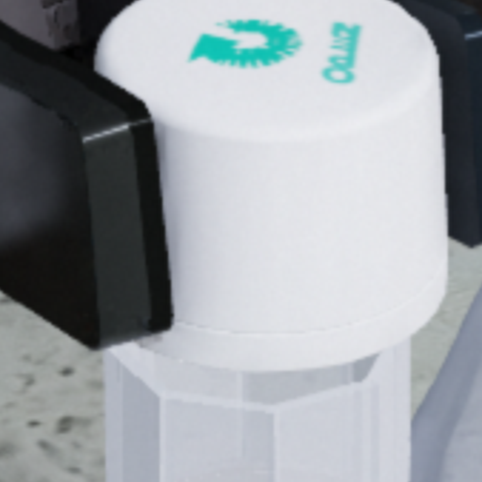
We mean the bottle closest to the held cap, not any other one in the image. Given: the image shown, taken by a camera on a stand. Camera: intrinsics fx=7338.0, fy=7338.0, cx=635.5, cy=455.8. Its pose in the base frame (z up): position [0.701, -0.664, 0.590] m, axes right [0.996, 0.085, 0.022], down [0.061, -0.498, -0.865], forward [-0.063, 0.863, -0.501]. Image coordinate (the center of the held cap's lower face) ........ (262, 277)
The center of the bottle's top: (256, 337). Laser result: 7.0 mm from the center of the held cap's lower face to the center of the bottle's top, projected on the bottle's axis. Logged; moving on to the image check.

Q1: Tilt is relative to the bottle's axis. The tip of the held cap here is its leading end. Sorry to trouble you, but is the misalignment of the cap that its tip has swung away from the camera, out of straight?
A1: Yes
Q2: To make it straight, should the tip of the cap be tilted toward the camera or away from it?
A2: The tip should be tilted 2° toward the camera.
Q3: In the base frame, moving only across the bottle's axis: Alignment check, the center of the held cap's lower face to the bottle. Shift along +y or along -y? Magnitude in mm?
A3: +y, 1.7 mm
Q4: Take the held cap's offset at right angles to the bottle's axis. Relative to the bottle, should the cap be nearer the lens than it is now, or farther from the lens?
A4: Farther
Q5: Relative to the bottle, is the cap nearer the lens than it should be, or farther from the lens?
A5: Nearer
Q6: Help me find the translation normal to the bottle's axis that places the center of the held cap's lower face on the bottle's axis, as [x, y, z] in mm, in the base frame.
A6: [-0.8, 1.7, 0.0]
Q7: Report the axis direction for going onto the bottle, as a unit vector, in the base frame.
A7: [0.00, 0.00, -1.00]
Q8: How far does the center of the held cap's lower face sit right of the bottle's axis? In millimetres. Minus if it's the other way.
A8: 0.5
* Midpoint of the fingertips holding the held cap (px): (324, 181)
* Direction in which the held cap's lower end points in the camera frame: [-0.05, 0.85, 0.53]
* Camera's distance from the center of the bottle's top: 65.3 cm
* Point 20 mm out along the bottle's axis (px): (255, 137)
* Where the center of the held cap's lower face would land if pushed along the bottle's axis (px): (262, 347)
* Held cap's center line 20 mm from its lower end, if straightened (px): (261, 75)
